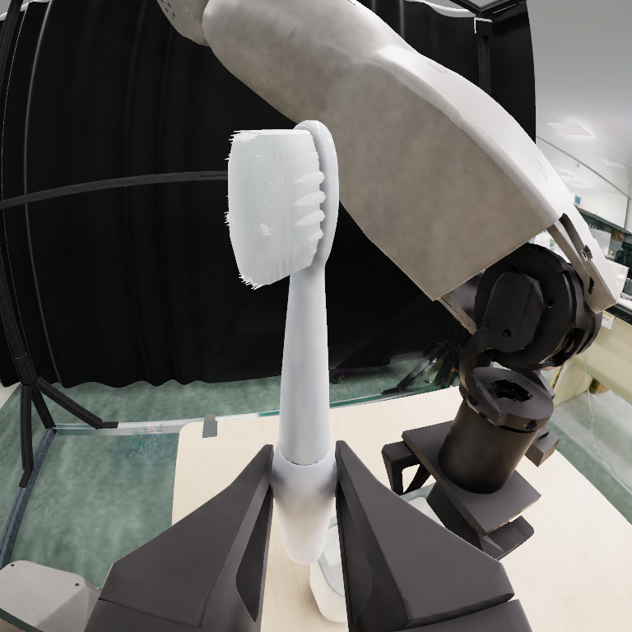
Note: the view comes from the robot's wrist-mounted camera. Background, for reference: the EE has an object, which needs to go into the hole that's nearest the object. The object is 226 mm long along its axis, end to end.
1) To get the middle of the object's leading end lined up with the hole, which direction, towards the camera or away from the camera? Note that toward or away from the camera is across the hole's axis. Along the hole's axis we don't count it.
Away
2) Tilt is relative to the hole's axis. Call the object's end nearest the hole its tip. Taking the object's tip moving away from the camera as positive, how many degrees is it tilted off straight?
12.2°
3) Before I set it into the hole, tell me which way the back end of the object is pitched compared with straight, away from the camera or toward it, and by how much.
Toward the camera by 12.2°
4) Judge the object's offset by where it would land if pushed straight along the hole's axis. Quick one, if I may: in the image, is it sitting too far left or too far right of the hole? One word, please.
left
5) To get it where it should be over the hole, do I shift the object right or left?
right
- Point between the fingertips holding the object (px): [304, 455]
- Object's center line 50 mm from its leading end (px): [304, 530]
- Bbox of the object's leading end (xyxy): [286, 533, 322, 564]
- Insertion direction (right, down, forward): [-0.05, 0.92, 0.38]
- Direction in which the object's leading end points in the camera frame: [-0.03, 0.82, 0.57]
